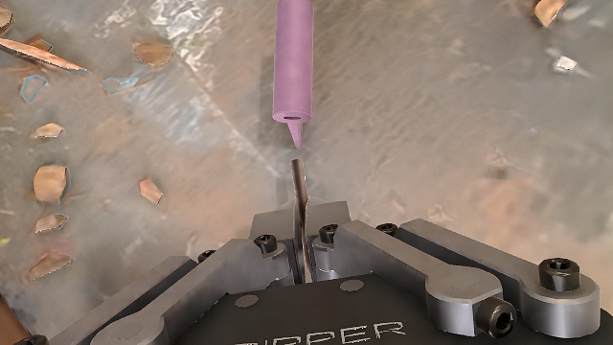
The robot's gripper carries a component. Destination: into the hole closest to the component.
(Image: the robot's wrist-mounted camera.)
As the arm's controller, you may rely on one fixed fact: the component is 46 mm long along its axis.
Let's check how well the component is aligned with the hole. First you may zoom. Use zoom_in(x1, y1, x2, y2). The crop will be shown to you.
zoom_in(220, 70, 390, 240)
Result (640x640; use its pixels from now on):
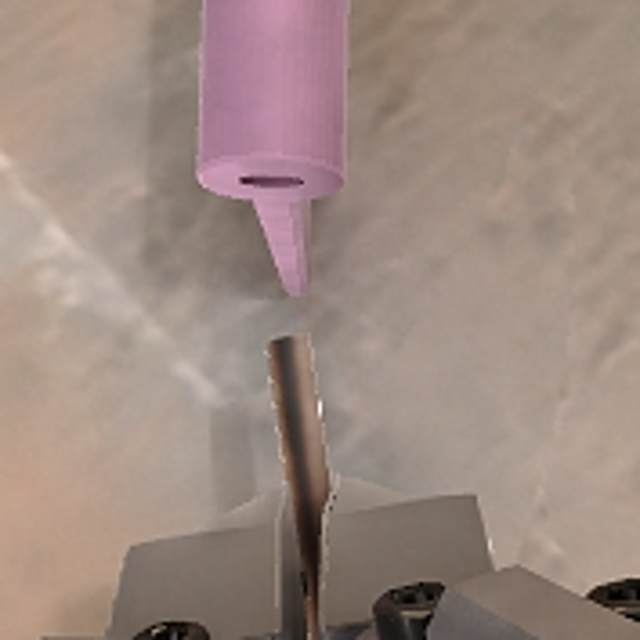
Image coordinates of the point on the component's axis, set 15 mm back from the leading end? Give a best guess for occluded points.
(310, 483)
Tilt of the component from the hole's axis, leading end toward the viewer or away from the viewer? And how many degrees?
Away, 1.9°
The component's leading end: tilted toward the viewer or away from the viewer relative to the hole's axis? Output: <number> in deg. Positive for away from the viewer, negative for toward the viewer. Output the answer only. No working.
1.9
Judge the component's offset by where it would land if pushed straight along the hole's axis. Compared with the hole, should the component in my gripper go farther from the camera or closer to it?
It should go closer to the camera.
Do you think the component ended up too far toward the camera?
No
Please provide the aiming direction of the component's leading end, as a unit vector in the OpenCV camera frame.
[-0.16, -0.97, 0.20]
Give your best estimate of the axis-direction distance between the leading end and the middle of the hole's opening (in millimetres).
13.9 mm
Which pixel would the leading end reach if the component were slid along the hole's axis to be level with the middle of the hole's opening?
(290, 203)
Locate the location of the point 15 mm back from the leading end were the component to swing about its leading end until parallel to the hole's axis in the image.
(283, 485)
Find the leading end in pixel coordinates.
(287, 337)
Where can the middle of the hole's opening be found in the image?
(271, 181)
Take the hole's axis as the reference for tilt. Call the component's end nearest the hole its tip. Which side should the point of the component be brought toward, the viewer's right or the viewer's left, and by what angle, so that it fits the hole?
The viewer's right, 10.0°
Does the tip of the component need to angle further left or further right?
Further right
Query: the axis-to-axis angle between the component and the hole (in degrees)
10.2°
